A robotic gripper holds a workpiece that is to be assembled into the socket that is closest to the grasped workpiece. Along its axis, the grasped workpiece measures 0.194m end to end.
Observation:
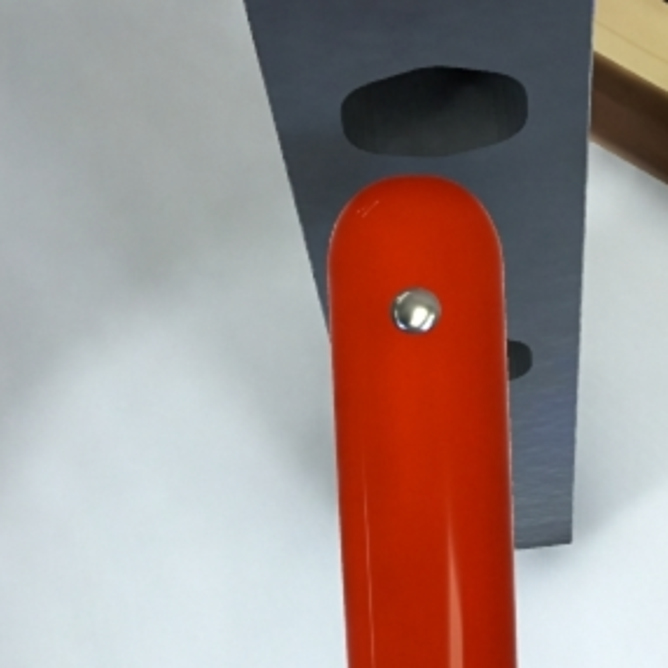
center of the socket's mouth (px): [435, 113]
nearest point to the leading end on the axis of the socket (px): [446, 209]
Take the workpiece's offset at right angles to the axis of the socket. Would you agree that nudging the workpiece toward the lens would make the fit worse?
Yes
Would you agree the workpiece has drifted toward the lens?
Yes
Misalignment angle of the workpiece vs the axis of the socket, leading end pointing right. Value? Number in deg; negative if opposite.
3.5
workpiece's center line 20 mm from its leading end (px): [420, 361]
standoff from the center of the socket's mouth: 12.0 mm
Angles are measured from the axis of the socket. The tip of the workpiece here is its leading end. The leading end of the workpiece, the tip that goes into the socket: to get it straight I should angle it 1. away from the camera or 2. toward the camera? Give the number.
1
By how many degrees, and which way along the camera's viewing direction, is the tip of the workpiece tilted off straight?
3.6° toward the camera
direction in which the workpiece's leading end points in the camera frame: [-0.07, -0.96, 0.28]
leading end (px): [412, 181]
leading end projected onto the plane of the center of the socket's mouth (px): [401, 83]
